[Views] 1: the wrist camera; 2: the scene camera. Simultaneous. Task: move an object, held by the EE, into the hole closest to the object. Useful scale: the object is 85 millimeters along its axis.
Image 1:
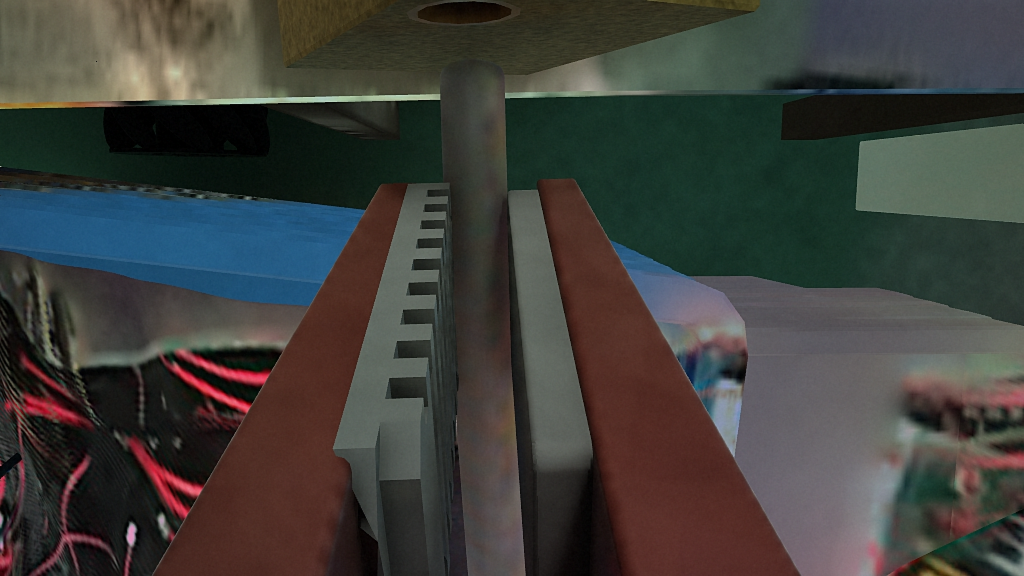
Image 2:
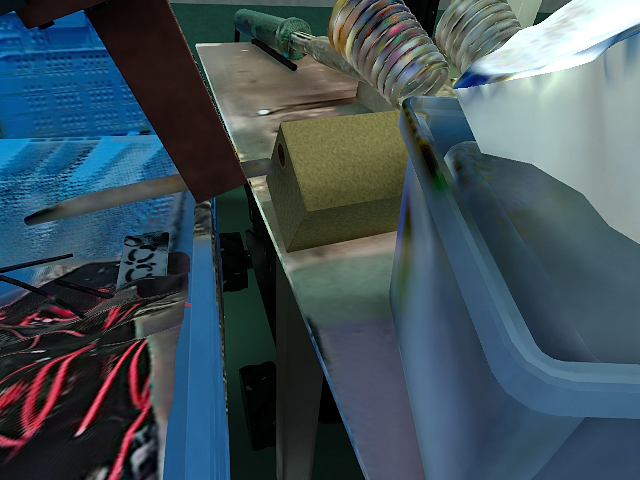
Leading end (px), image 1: (470, 59)
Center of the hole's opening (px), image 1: (464, 13)
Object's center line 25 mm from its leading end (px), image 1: (484, 309)
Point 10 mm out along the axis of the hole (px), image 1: (471, 125)
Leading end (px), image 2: (272, 165)
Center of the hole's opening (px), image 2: (281, 155)
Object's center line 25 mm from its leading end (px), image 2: (206, 178)
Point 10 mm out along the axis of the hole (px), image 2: (255, 158)
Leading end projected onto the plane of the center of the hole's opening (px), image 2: (281, 163)
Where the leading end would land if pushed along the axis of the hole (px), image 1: (468, 21)
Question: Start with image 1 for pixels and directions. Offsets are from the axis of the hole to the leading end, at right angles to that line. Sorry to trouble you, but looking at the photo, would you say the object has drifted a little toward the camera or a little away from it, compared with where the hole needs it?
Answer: away
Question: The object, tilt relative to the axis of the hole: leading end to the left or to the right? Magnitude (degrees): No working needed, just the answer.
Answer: 0°
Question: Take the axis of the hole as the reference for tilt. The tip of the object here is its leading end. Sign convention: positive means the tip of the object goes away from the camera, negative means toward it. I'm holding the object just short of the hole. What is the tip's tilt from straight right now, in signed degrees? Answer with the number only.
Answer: -5
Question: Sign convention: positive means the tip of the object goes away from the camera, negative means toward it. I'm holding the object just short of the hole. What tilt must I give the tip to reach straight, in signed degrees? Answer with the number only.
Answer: 5
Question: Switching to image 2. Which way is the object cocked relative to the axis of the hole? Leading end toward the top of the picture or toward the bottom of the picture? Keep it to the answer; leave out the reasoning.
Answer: Up
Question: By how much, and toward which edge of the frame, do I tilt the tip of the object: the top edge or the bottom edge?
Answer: 4° toward the bottom edge
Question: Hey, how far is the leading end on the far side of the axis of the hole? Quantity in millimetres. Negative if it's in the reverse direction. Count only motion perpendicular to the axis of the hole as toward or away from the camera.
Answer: +1.6
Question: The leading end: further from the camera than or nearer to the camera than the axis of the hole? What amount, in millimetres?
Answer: Further, 1.6 mm
